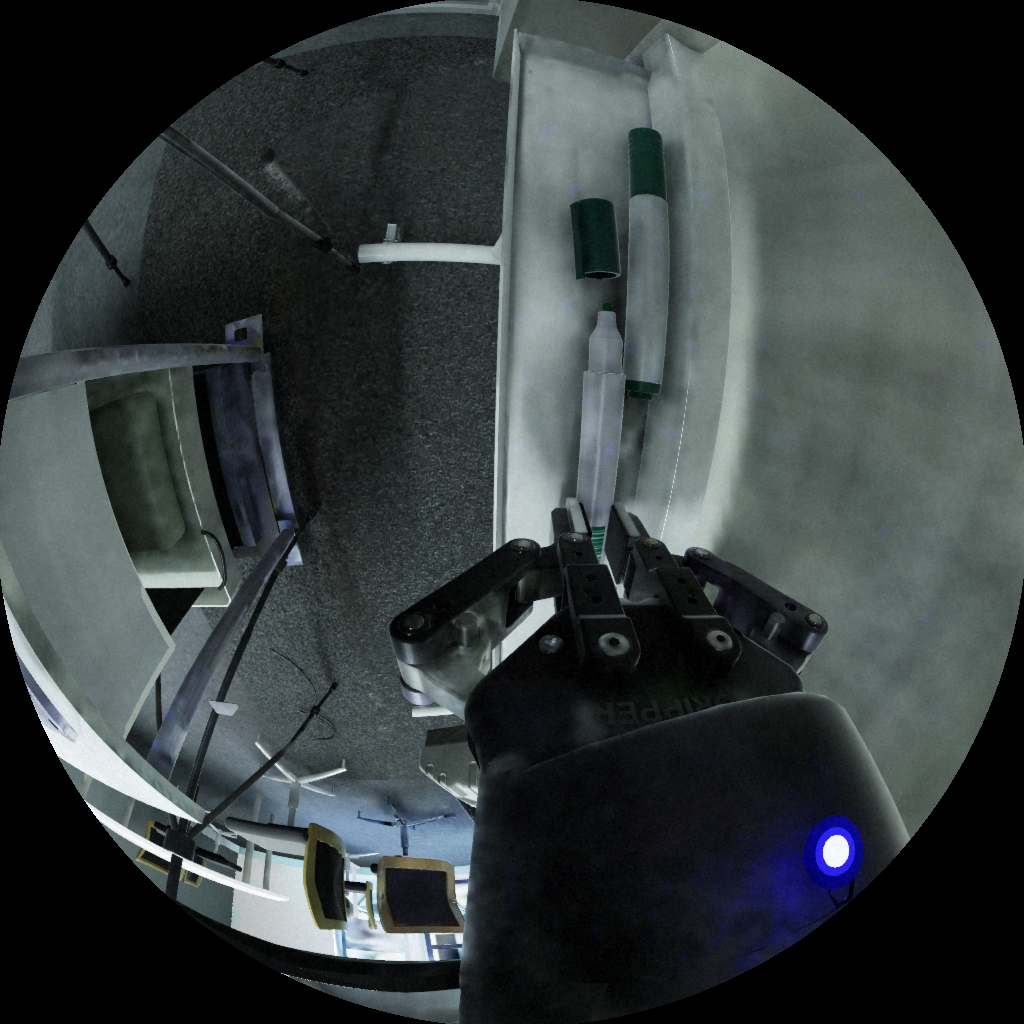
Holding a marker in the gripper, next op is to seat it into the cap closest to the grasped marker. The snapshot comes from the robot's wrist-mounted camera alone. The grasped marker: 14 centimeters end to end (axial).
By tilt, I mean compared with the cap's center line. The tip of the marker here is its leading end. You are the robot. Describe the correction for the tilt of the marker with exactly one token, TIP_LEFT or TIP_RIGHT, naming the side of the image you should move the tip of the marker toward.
TIP_LEFT

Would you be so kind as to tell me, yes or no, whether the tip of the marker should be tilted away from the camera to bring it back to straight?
No

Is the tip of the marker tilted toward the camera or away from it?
away

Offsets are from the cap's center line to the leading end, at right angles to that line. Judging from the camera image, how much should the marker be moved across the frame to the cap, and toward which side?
2.4 mm toward the left

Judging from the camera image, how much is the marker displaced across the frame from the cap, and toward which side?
2.4 mm toward the right
